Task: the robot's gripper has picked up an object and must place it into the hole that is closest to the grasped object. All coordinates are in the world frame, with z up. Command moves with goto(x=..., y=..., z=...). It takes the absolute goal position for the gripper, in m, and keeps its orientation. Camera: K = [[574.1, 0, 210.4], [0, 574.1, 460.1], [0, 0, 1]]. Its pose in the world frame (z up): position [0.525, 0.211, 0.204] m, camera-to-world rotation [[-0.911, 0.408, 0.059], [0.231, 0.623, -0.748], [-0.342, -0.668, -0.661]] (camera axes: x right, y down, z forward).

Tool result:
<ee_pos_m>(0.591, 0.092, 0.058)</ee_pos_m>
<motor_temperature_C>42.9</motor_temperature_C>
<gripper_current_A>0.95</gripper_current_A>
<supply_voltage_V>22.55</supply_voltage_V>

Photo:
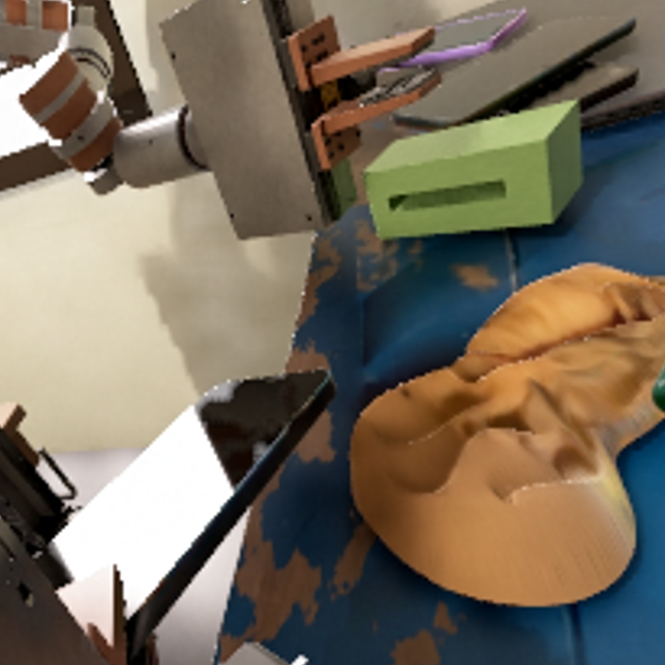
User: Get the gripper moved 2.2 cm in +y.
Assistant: goto(x=0.591, y=0.114, z=0.058)
